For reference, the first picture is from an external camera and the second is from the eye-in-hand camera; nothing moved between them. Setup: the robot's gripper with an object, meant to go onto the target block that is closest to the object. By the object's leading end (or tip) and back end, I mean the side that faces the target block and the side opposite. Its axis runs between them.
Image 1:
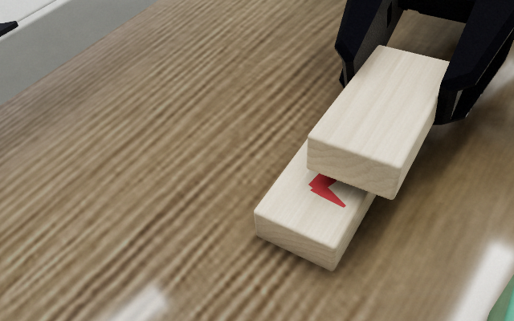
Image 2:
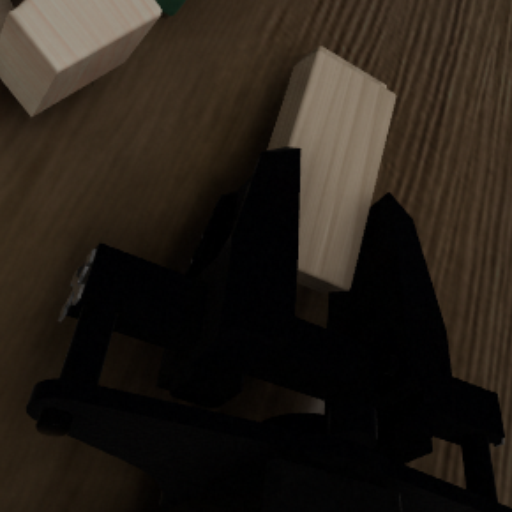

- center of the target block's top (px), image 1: (334, 164)
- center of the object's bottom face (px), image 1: (381, 130)
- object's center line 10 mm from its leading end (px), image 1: (386, 105)
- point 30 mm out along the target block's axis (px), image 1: (339, 91)
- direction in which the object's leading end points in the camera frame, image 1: [0.04, 0.73, 0.69]
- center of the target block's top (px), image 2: (336, 140)
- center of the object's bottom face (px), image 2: (307, 174)
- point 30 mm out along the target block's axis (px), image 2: (401, 107)
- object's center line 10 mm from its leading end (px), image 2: (326, 167)
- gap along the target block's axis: 4.6 mm
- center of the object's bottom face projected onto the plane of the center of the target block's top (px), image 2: (298, 178)
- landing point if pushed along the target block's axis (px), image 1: (380, 139)
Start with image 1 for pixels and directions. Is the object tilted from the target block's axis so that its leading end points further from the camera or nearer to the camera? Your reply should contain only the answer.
nearer
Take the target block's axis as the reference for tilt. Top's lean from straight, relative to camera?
4° away from the camera.
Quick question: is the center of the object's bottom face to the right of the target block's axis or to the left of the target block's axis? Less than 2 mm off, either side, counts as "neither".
right
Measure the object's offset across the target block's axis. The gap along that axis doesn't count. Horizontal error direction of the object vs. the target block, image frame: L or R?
R
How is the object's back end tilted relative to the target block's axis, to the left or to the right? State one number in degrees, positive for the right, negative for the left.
+1
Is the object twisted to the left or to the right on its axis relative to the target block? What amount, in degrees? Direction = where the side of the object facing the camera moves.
1° right
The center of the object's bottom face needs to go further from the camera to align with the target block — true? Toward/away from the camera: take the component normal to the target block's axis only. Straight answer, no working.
no
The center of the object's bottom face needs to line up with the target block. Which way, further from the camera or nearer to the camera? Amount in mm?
13.3 mm nearer
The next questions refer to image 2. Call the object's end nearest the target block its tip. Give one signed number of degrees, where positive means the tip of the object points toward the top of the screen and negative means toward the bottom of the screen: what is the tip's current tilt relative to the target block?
3
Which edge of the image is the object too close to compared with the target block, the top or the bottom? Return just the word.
bottom
